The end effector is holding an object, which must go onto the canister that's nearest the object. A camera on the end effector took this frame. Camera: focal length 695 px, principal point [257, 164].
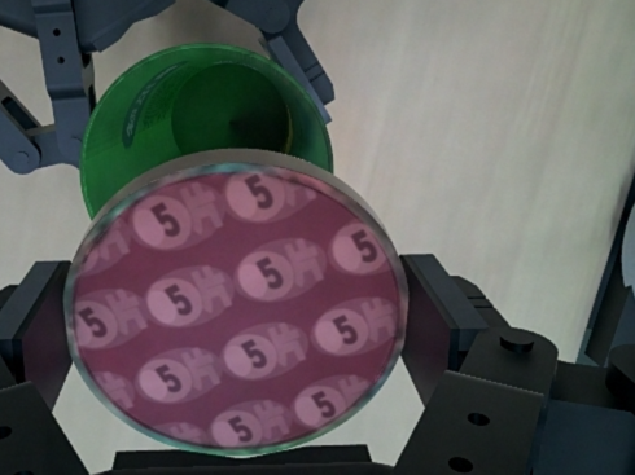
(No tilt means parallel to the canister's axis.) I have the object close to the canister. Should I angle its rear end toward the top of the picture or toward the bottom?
Top
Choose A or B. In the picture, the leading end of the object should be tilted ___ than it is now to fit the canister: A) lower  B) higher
A
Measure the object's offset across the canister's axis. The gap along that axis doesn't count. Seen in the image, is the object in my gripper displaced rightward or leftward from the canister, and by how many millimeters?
Rightward, 8.0 mm
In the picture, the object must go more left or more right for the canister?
More left
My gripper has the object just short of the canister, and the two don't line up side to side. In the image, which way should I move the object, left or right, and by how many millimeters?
Left, 8.0 mm
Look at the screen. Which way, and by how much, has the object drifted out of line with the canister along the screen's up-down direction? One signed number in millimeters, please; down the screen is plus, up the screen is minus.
+23.1 mm
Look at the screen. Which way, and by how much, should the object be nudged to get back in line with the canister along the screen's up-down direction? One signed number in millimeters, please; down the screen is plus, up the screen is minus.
-23.1 mm
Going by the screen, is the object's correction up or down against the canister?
The correction is up on the screen.
